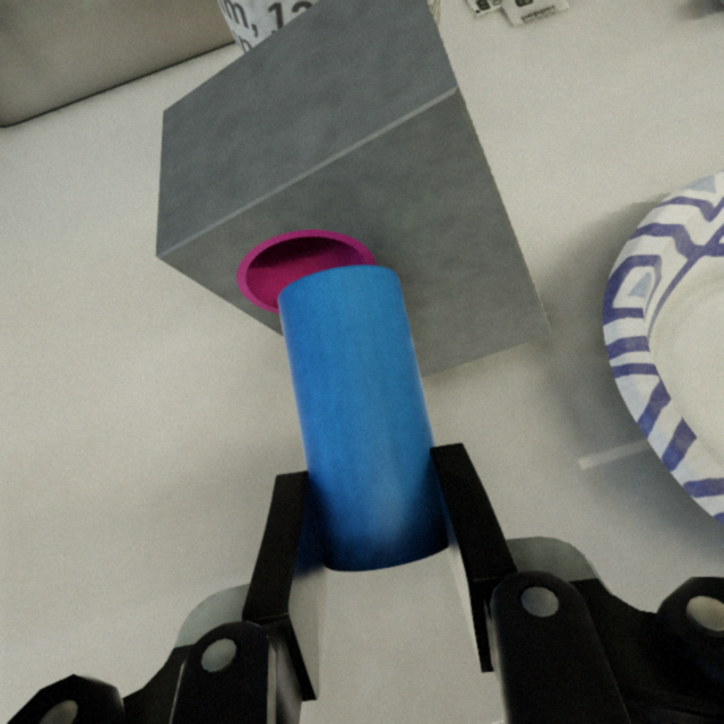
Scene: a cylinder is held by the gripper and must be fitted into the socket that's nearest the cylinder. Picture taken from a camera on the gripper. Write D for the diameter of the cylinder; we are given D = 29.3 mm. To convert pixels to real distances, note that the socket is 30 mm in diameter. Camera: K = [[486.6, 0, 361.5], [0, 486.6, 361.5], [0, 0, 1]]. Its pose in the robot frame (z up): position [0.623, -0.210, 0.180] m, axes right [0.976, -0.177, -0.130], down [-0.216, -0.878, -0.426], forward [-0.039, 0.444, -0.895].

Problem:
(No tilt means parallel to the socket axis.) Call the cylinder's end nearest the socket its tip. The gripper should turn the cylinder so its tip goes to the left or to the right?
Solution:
So the tip goes to the right.
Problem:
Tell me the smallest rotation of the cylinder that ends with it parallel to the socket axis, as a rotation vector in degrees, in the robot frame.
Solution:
[-17, 1, -1]
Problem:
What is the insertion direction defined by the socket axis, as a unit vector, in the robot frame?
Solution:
[0.03, 1.00, 0.00]
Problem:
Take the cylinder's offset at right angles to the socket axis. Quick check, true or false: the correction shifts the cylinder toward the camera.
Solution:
False
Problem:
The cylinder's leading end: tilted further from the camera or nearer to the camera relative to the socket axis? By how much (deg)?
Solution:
nearer, 16°
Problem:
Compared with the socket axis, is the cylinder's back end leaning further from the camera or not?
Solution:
yes
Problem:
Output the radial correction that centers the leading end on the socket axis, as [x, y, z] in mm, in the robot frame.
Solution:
[-7.1, 0.2, -1.3]
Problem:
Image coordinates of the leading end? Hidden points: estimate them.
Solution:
(338, 288)
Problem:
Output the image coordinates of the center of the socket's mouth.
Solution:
(308, 278)
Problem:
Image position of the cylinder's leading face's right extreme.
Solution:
(398, 277)
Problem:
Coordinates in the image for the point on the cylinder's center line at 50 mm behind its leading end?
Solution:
(379, 500)
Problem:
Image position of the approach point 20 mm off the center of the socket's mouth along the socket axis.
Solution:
(316, 348)
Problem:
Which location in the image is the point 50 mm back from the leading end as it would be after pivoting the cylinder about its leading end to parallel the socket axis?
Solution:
(370, 499)
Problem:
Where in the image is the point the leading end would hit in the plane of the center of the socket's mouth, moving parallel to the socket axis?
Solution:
(335, 269)
